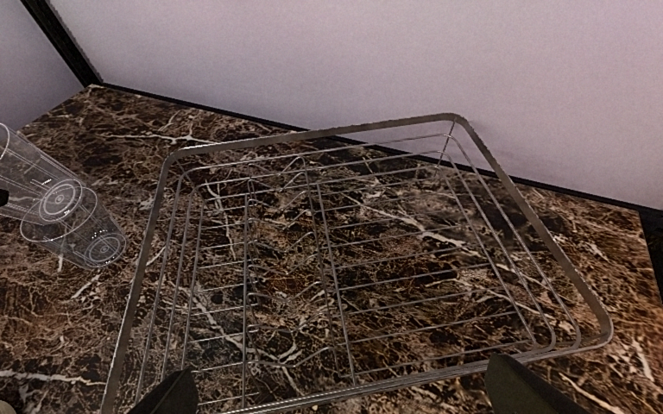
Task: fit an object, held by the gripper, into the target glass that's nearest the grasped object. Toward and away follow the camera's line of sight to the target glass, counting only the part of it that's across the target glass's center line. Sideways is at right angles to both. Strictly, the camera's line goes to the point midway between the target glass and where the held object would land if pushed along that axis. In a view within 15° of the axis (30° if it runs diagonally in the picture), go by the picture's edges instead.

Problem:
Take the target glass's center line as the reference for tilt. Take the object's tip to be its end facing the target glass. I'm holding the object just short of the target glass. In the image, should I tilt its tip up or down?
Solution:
Down
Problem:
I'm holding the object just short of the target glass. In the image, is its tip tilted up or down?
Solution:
Up
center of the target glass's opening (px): [59, 212]
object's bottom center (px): [61, 199]
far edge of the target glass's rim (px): [43, 198]
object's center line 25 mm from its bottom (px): [39, 189]
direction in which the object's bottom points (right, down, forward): [0.19, 0.42, 0.89]
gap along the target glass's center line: 13.3 mm
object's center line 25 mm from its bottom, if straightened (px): [44, 185]
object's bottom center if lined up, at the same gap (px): [51, 205]
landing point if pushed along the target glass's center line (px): [69, 206]
